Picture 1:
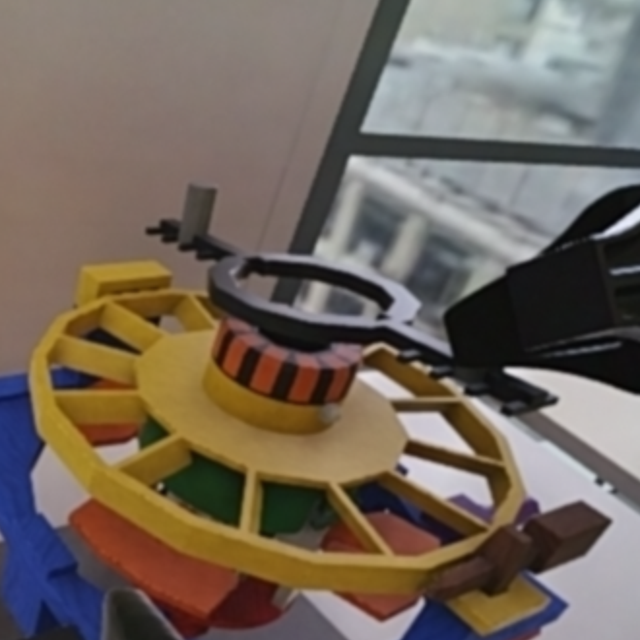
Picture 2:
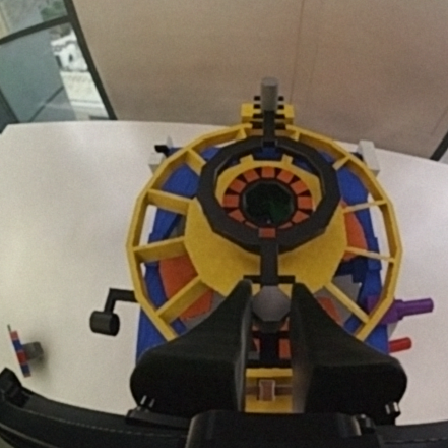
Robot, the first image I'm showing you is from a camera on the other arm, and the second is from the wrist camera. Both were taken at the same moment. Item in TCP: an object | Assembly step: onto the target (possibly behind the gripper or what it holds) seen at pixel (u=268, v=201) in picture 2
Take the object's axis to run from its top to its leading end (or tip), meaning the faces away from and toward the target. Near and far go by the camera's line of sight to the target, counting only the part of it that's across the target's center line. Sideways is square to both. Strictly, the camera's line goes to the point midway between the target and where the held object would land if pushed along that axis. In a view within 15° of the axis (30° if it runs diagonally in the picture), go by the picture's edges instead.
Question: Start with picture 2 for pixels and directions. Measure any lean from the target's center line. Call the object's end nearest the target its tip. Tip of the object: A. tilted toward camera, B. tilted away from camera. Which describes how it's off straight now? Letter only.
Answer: A
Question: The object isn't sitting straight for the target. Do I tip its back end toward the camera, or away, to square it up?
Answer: Toward
